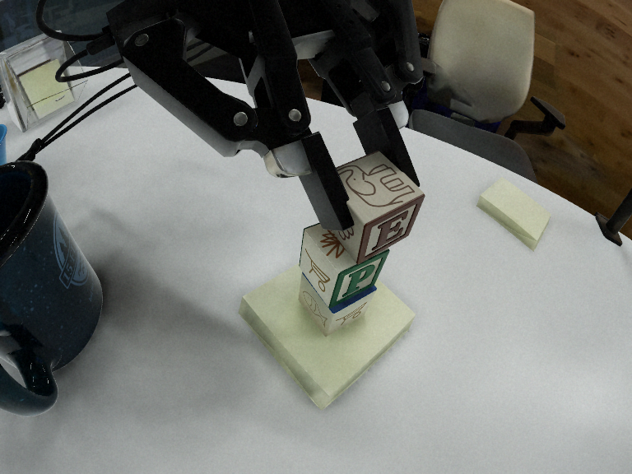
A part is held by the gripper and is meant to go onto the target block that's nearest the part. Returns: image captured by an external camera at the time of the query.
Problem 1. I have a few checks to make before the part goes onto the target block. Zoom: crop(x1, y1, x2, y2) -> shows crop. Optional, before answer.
crop(280, 110, 510, 340)
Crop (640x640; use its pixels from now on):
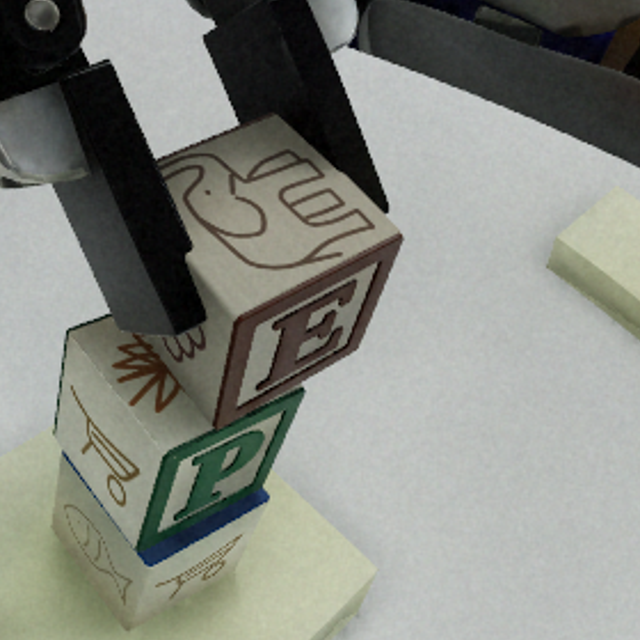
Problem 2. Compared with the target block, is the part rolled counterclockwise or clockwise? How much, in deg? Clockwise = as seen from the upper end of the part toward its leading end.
Clockwise, 2 deg
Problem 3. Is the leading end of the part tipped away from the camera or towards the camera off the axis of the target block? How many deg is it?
Away, 12 deg
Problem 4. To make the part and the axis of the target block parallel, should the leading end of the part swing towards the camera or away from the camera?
Towards
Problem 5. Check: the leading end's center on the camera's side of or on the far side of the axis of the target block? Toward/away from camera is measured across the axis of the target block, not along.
Far side
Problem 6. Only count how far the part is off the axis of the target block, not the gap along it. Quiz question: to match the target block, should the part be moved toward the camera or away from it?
Toward it
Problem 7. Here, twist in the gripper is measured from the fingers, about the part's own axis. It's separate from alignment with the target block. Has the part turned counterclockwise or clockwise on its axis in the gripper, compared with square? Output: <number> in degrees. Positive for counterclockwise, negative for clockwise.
-2
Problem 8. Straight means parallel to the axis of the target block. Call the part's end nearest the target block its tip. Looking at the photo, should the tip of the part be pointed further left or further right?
It should be pointed further left.
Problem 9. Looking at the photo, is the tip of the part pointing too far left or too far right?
It's pointing too far right.
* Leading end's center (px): (237, 324)
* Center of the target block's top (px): (187, 358)
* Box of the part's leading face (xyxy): [115, 231, 358, 432]
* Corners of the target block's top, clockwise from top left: (64, 328), (204, 277), (309, 388), (166, 457)
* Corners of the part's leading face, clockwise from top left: (115, 298), (255, 231), (358, 350), (214, 432)
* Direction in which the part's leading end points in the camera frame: [0.01, 0.54, 0.84]
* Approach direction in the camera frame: [-0.12, 0.68, 0.72]
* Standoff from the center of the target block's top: 4.8 mm
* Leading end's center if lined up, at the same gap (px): (193, 338)
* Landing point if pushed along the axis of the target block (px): (230, 343)
